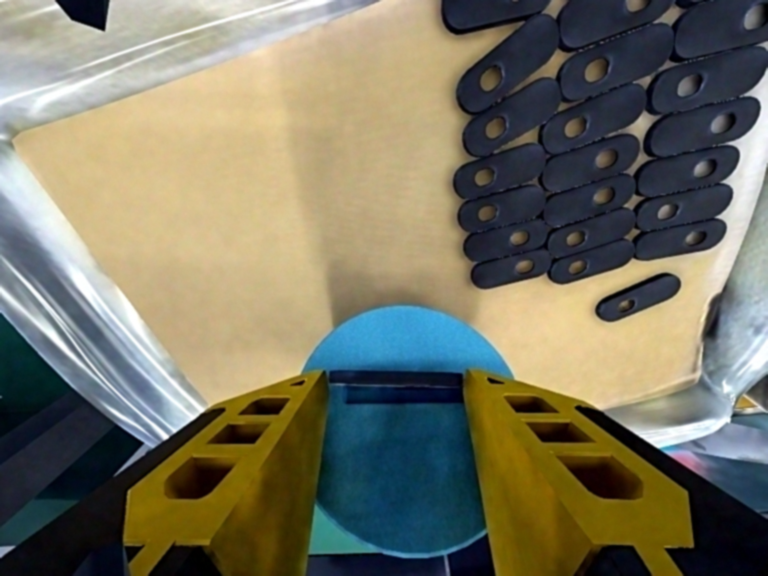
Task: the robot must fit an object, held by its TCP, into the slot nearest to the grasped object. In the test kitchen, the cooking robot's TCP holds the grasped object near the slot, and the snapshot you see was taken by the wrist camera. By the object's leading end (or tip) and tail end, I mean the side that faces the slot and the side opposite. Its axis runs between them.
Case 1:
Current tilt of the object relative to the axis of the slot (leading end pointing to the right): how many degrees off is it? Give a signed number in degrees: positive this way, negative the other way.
-2

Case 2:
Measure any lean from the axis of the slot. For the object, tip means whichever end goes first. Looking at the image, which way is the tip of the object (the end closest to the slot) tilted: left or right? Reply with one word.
left

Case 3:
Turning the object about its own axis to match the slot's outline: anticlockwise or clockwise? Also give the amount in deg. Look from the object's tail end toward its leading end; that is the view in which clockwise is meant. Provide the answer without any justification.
Anticlockwise, 2°

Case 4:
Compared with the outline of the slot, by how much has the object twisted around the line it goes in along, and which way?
Clockwise, 2°.

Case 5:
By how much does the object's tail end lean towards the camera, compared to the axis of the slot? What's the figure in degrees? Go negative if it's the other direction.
21

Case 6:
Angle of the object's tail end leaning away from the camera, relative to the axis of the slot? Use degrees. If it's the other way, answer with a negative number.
-21
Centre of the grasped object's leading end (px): (395, 380)
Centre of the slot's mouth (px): (405, 391)
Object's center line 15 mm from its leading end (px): (395, 378)
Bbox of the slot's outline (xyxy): [341, 378, 473, 404]
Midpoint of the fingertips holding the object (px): (395, 377)
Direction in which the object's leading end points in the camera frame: [0.03, 0.39, 0.92]
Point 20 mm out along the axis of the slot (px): (407, 370)
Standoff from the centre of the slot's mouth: 9.9 mm
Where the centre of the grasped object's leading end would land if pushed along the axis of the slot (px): (395, 390)
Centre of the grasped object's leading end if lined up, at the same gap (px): (406, 381)
